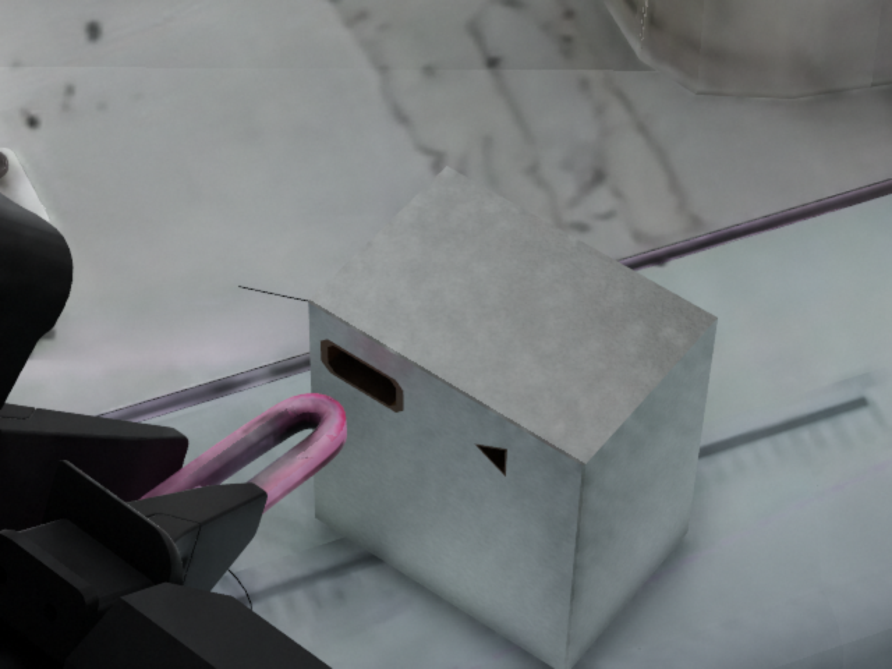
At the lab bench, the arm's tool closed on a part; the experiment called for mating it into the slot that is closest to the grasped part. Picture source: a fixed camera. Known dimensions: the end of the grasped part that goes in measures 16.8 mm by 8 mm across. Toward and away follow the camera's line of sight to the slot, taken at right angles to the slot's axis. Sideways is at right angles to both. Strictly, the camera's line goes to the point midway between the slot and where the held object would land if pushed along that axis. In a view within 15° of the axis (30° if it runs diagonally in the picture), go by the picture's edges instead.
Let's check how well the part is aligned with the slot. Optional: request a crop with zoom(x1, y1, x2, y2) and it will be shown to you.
zoom(120, 300, 420, 600)
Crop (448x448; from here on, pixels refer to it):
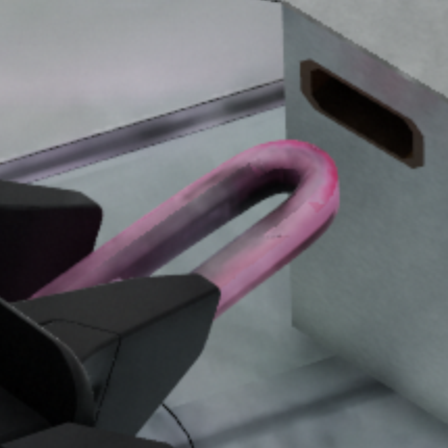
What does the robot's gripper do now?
Swing the part's tail end 7 degrees right, pivoting on its leading end. Roll it 5 degrees clockwise, as seen from its tail end. Move the part 0.8 mm left and 1.3 mm towards the camera. Then push it straight in.
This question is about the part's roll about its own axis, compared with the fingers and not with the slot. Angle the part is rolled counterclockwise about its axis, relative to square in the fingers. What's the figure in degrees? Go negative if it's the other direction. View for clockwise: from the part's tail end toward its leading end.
1
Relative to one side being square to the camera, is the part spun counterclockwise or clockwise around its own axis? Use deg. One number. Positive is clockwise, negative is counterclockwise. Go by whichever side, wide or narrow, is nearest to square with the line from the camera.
-36
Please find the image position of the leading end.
(323, 161)
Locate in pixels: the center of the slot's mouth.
(361, 114)
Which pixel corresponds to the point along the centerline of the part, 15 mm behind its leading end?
(243, 221)
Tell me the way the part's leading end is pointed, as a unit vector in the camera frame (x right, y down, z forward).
[0.68, -0.52, 0.52]
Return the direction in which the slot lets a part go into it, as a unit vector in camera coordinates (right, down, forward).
[0.60, -0.61, 0.52]
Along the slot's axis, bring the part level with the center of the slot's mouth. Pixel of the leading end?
(362, 121)
